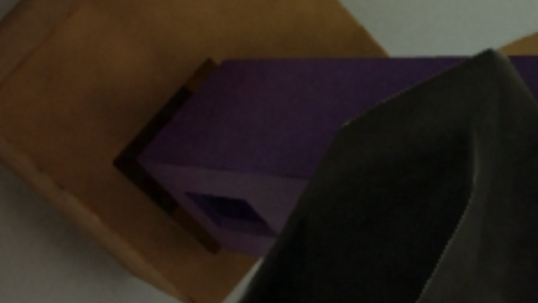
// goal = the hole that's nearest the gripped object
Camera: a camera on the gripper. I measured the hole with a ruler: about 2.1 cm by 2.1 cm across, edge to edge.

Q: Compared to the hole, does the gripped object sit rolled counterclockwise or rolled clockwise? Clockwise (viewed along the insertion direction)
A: clockwise
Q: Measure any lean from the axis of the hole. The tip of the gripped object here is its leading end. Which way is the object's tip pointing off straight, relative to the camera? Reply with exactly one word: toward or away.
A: toward
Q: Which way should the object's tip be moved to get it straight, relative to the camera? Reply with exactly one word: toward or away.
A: away
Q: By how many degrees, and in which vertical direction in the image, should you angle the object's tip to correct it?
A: 4° up
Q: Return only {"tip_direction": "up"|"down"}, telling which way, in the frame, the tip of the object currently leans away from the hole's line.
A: {"tip_direction": "down"}
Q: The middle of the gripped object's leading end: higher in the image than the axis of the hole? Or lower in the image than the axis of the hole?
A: higher
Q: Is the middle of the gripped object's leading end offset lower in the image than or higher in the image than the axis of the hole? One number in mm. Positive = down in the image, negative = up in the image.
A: -1
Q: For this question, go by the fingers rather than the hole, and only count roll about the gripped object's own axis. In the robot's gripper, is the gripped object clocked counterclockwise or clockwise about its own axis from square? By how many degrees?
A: 2 deg clockwise
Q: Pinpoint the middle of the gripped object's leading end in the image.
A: x=219, y=154
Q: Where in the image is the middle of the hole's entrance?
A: x=211, y=157
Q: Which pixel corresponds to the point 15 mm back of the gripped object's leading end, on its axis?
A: x=273, y=159
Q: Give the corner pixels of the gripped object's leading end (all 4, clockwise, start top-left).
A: x=218, y=61, x=299, y=151, x=220, y=247, x=132, y=158
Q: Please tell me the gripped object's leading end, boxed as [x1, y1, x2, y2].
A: [132, 61, 299, 247]
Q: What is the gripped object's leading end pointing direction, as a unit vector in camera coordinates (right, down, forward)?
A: [-0.66, -0.04, 0.75]
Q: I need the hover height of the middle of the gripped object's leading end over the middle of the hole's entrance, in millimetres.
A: 2
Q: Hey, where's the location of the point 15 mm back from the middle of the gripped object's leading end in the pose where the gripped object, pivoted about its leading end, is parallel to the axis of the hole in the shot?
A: x=257, y=163
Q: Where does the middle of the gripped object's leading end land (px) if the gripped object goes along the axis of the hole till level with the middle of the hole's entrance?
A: x=214, y=153
